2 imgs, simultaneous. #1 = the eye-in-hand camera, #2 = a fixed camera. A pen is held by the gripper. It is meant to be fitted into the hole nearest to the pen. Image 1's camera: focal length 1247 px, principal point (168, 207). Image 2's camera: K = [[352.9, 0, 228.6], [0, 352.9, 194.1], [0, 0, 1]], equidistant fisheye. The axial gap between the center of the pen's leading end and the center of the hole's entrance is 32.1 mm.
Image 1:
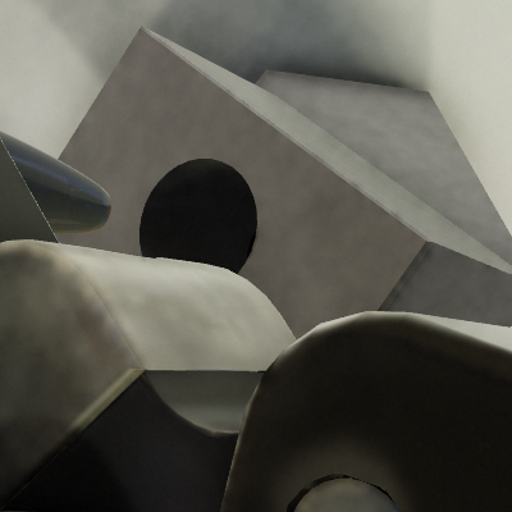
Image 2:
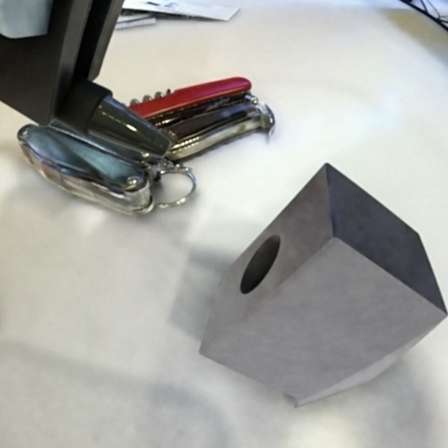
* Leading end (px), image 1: (96, 209)
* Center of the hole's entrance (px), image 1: (196, 226)
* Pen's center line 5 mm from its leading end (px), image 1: (58, 199)
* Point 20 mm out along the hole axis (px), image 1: (91, 193)
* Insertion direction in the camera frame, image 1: [0.56, 0.18, 0.81]
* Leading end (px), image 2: (167, 150)
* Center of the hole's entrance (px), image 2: (259, 263)
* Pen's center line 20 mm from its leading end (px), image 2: (89, 108)
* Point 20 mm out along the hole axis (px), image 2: (187, 219)
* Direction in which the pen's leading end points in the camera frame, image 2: [0.87, 0.47, 0.15]
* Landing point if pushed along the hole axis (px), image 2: (288, 228)
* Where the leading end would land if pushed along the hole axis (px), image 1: (272, 262)

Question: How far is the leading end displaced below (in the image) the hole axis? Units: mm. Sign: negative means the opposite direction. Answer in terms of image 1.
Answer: 1.3

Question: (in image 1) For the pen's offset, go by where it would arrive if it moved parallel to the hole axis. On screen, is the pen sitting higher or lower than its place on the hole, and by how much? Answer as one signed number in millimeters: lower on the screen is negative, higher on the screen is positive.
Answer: -1.3 mm

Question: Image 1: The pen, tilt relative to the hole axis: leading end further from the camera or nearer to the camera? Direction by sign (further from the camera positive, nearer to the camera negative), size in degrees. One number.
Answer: -4

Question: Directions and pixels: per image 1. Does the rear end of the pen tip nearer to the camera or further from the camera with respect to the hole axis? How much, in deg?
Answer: Further, 4°

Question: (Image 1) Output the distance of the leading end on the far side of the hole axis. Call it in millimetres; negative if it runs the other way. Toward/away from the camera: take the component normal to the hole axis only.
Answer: -11.3

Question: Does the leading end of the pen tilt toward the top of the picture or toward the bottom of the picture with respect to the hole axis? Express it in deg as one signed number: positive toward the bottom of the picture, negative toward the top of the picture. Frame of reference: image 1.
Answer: -2

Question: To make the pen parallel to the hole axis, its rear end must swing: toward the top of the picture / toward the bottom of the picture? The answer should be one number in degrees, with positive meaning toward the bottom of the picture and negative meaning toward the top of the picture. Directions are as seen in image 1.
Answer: -2

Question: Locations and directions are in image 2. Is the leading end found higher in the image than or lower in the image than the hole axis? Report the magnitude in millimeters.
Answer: Higher, 10.5 mm

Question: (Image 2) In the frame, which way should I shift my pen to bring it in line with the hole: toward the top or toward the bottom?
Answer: bottom
